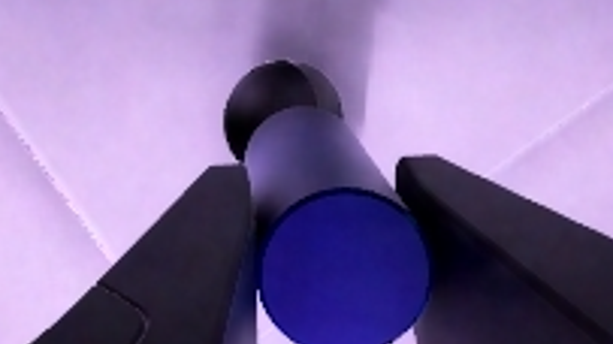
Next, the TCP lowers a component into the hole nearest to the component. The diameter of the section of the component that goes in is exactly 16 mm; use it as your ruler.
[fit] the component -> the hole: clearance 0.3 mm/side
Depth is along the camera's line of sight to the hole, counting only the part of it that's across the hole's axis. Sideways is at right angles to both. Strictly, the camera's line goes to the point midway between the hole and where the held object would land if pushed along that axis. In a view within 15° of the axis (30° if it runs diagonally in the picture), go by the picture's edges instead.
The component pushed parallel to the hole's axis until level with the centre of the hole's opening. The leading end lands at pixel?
[296, 159]

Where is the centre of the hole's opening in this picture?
[283, 121]

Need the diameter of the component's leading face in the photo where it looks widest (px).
117

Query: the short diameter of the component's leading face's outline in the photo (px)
113

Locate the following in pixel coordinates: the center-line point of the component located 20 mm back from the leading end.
[316, 197]

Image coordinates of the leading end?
[302, 163]

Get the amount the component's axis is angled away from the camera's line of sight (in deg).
12

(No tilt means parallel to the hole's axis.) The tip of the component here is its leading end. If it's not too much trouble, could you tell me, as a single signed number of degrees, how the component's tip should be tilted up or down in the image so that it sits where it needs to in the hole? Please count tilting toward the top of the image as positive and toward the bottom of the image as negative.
-7°

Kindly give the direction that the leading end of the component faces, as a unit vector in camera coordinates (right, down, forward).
[0.03, -0.16, 0.99]

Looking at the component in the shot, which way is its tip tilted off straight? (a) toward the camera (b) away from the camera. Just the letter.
b

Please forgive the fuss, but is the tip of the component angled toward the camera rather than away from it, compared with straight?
No

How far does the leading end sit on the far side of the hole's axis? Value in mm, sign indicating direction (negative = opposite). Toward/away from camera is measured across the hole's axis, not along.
+4

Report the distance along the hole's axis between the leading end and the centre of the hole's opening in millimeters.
Hard to tell when looking along the axis: about 0 to 15 mm. A look from the side would settle it.
